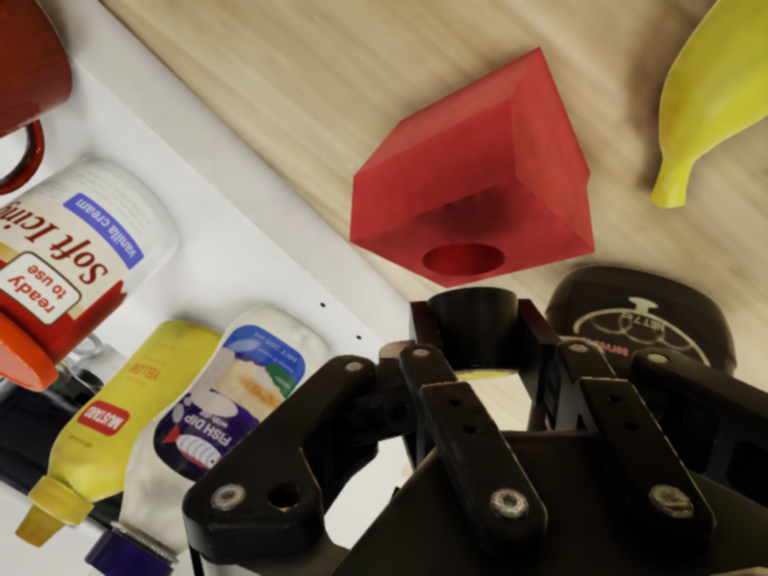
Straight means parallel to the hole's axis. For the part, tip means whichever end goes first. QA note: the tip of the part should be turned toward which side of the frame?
Right
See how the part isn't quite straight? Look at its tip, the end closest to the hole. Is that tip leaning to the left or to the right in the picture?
Left
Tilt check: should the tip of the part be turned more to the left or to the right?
right
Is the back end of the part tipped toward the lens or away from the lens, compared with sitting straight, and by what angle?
Away from the lens, 2°
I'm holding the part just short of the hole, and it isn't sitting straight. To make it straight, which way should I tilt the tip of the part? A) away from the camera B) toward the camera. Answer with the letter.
A
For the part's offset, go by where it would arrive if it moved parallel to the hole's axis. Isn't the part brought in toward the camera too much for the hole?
Yes
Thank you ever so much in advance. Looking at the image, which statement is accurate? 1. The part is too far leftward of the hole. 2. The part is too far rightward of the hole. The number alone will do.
2
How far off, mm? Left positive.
-2.5 mm
